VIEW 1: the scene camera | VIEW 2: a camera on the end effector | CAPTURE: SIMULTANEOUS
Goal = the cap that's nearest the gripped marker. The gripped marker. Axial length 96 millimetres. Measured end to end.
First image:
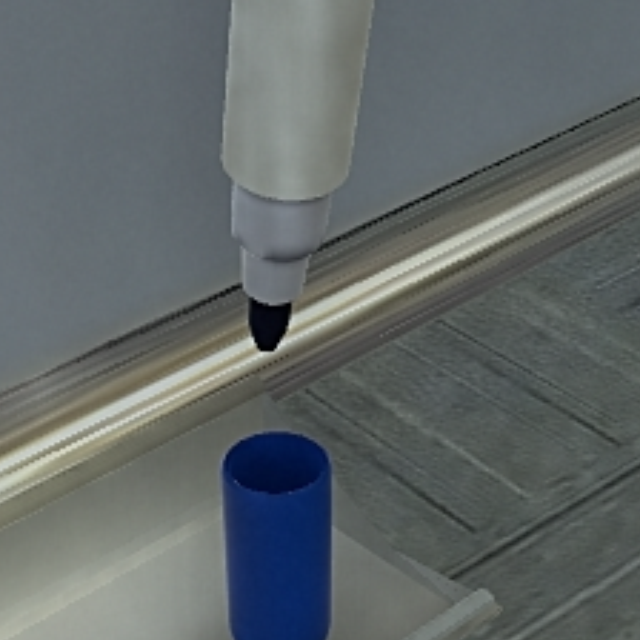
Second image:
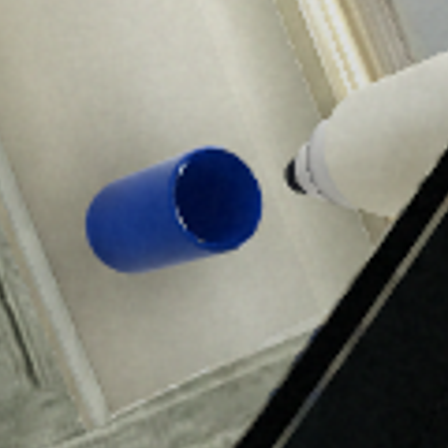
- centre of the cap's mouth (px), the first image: (275, 463)
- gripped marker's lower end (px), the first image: (265, 349)
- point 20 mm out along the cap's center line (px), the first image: (275, 284)
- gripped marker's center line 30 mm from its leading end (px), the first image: (296, 62)
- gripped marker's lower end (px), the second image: (292, 178)
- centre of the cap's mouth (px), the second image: (217, 198)
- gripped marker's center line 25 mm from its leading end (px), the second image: (408, 142)
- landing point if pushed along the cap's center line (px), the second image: (234, 196)
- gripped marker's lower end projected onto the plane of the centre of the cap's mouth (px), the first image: (266, 452)

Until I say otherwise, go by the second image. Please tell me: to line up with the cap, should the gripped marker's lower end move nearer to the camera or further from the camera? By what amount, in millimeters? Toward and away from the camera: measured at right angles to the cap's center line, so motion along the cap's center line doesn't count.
nearer, 2 mm

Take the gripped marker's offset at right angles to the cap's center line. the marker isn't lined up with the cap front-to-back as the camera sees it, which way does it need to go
forward, toward the camera

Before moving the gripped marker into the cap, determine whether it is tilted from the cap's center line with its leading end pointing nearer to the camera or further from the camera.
further

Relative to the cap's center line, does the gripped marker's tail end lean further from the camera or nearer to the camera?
nearer
